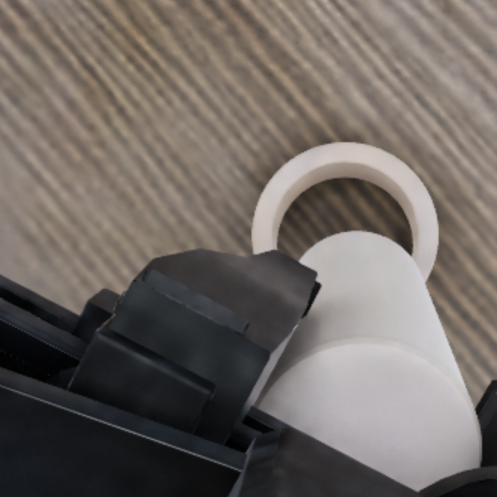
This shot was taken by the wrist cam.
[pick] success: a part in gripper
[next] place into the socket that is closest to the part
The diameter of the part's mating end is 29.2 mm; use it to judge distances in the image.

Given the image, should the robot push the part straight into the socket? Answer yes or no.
No. Swing the part's top 18° toward the top of the picture, pivoting on its bottom. Shift the part 2.4 mm to the left and 15.1 mm toward the top of the picture. Then slide it straight in.
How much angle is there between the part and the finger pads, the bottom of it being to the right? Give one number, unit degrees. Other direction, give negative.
-1
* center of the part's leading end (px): (356, 299)
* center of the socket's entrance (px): (344, 233)
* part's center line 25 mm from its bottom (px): (357, 328)
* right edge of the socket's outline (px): (418, 233)
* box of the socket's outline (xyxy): [272, 161, 418, 306]
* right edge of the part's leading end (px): (425, 299)
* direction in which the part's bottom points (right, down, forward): [0.04, -0.26, 0.97]
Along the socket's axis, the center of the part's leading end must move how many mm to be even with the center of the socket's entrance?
Unclear when looking along the axis: about 0 to 16 mm. A look from the side would help.
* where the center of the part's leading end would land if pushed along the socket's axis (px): (355, 302)
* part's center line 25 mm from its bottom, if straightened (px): (357, 285)
